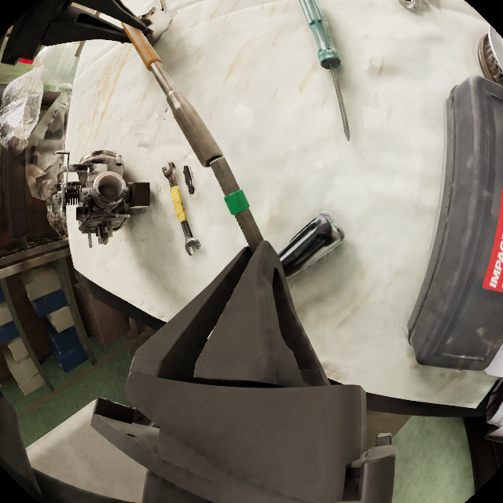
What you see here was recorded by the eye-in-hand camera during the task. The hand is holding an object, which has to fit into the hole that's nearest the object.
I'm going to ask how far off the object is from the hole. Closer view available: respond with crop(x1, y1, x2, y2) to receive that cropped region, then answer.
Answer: crop(170, 130, 270, 230)
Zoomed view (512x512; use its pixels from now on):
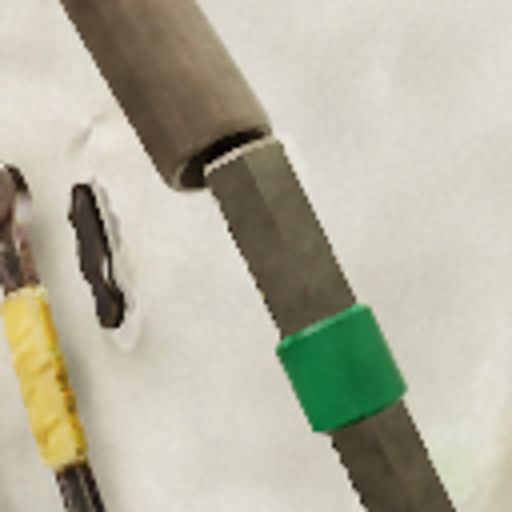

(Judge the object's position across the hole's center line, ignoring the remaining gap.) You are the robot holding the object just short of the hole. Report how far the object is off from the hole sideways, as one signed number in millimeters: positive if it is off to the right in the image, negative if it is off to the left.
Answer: +1.6 mm

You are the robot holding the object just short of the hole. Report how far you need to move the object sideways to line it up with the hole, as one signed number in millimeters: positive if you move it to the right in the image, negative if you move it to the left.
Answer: -1.6 mm

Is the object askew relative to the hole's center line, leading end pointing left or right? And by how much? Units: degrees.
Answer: right, 5 degrees

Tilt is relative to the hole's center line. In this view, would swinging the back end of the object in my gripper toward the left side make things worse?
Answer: Yes

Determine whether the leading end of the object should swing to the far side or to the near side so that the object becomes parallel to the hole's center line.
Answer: far side

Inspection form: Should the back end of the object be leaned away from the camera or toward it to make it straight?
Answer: The back end should be leaned 14° toward the camera.

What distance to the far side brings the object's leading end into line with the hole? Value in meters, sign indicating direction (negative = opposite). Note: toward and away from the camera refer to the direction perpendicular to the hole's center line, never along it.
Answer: 0.0020

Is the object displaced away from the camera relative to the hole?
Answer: No

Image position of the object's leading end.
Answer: (238, 154)

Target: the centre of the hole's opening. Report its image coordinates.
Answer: (222, 159)

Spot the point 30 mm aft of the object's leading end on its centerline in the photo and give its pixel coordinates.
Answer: (370, 428)

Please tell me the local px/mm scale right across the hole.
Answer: 10.2

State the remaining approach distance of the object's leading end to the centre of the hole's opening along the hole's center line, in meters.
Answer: 0.0012 m

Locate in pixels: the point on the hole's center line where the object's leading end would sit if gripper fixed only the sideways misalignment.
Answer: (228, 169)

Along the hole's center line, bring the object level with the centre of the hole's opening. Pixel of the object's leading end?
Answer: (232, 144)

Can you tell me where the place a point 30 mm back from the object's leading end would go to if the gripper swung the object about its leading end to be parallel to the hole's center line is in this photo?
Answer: (394, 414)
